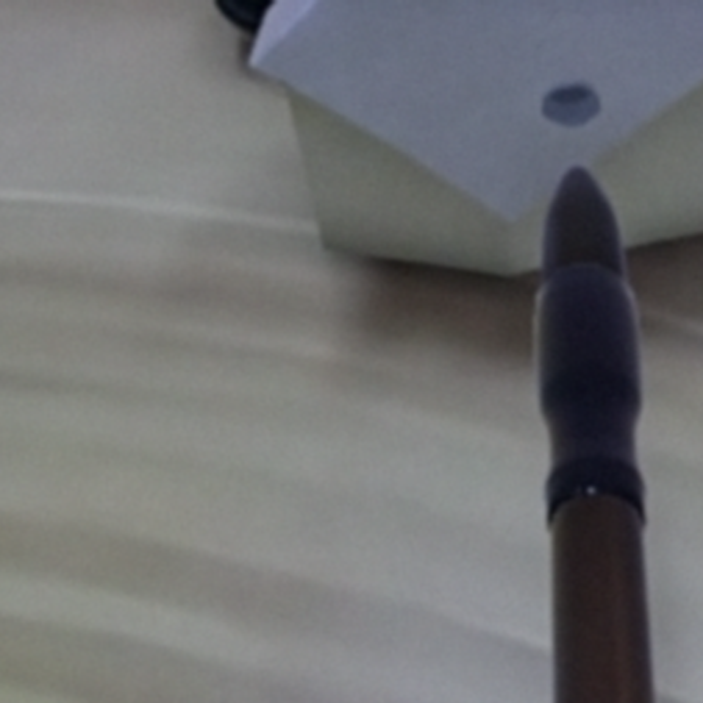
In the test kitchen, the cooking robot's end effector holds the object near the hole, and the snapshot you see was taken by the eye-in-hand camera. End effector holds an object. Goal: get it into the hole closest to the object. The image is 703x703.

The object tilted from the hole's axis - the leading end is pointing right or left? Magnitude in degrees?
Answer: right, 2.3°

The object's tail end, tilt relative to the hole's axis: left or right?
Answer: left

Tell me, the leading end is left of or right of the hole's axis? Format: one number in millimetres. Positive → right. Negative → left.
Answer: -1

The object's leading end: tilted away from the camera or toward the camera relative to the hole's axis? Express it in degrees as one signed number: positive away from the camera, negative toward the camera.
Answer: 1.2

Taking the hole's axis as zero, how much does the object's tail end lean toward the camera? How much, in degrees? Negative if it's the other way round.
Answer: 1.2

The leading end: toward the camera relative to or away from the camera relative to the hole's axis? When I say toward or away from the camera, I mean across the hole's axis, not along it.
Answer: toward
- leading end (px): (577, 165)
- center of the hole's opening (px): (570, 104)
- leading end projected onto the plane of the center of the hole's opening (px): (558, 57)
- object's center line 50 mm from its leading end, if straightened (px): (611, 378)
